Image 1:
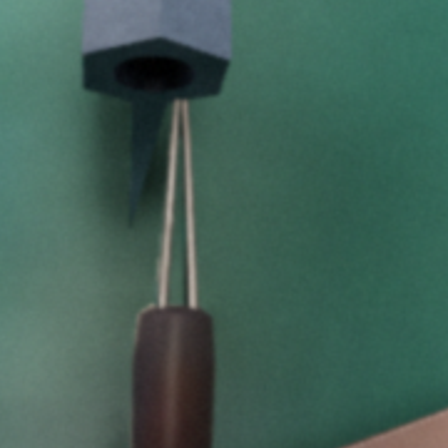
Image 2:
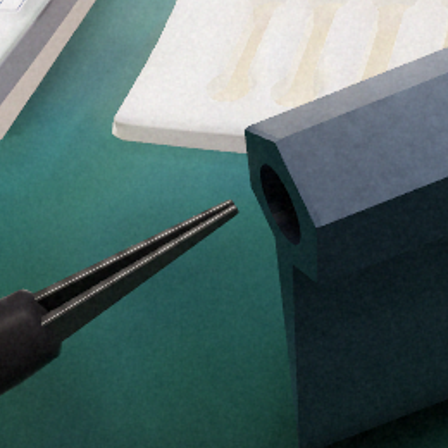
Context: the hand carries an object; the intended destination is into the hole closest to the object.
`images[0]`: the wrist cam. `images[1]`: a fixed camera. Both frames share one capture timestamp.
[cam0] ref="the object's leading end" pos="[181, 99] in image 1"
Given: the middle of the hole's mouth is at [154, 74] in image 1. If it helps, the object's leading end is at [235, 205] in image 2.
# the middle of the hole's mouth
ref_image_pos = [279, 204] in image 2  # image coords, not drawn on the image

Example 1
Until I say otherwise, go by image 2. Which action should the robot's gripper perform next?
Tilt the object's tail end 9° toward the top of the picture and 11° nearer to the camera, pivoting on its leading end. Move the object 1.6 mm toward the bottom of the picture and 5.8 mm further from the camera. Then push it straight in.
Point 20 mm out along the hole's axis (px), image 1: [151, 242]
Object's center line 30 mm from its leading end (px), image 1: [173, 381]
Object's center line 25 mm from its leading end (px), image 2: [24, 331]
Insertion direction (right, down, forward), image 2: [0.93, -0.37, -0.03]
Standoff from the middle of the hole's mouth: 5.5 mm
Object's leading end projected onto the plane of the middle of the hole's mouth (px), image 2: [288, 184]
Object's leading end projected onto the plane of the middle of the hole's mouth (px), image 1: [181, 53]

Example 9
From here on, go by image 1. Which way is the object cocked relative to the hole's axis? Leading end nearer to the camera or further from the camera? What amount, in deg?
Nearer, 14°

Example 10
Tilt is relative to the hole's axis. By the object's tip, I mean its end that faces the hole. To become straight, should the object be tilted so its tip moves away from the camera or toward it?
It should be tilted so its tip moves away from the camera.

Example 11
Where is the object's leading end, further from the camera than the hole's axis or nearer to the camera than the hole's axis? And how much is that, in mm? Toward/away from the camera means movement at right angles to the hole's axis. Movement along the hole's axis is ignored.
Nearer, 5.3 mm

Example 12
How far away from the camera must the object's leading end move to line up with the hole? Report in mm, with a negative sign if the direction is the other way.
5.3
